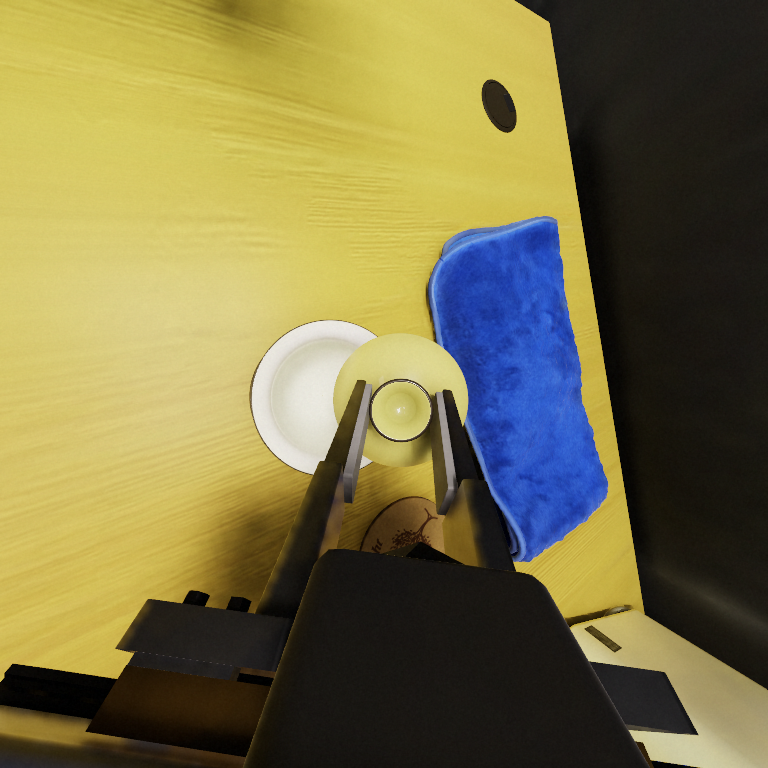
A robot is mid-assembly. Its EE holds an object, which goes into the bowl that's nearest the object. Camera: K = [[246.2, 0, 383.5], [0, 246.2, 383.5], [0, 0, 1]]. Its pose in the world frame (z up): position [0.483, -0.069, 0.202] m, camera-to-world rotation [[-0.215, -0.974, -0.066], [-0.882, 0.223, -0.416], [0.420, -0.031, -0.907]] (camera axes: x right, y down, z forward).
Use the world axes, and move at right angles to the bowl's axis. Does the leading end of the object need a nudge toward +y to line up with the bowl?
Yes
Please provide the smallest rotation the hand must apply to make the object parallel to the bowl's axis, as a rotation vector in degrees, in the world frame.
[28, -1, 0]
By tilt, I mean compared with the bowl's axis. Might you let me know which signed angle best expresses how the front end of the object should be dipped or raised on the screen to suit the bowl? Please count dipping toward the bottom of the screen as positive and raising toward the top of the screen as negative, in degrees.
+8°
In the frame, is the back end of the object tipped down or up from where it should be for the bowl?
down
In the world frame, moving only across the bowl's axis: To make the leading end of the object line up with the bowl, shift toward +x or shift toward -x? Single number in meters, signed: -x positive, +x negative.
-0.009
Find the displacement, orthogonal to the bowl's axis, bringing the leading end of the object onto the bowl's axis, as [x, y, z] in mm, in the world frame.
[8.9, 28.5, 0.0]
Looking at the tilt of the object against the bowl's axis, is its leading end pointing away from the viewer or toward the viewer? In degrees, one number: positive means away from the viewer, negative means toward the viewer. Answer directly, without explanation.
27
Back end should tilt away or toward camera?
away
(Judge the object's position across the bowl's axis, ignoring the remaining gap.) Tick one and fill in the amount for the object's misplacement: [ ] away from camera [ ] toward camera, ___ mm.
Away from camera, 30 mm
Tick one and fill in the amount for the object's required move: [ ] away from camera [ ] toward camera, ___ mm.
Toward camera, 30 mm
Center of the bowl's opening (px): (339, 397)
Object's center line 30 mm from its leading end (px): (400, 410)
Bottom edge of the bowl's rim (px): (333, 473)
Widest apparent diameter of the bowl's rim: 150 px
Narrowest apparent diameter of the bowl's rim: 145 px
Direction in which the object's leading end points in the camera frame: [0.05, -0.07, 1.00]
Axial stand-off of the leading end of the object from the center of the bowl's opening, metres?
Can't tell exactly from nearly end-on: about 0.012 to 0.027 m. A side view would settle it.
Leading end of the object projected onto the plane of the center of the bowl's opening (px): (385, 400)
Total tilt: 28°
